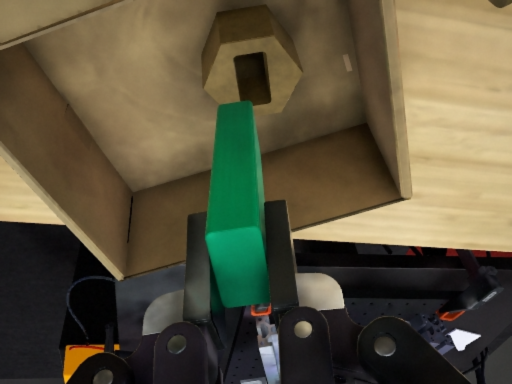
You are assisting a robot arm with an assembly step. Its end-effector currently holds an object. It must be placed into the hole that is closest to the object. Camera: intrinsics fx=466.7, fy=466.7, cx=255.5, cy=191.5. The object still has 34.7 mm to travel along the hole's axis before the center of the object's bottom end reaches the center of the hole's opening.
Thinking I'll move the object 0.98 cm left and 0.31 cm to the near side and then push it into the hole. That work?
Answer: Not yet. That move goes the wrong way. Tilt the object's back end 2 degrees right and 13 degrees to the far side, pivoting on its leading end. Move the object 0.98 cm right and 0.31 cm to the near side. Then push it straight in.
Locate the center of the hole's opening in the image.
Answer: (253,80)
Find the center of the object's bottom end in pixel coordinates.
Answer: (239,132)
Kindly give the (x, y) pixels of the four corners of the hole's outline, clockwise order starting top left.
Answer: (232,56), (266,51), (271,103), (241,107)
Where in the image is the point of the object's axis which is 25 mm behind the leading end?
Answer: (239,159)
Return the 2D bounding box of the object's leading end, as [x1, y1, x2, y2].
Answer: [216, 99, 261, 162]
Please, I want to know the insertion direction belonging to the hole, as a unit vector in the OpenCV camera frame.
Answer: [-0.10, -0.71, 0.70]
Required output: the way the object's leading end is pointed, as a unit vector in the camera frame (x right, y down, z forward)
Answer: [-0.03, -0.54, 0.84]
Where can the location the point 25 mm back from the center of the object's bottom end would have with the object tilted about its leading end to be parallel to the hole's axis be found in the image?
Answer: (244,170)
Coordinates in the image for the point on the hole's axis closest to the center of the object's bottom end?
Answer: (260,123)
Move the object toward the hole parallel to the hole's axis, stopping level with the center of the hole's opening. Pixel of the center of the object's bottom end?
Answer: (234,89)
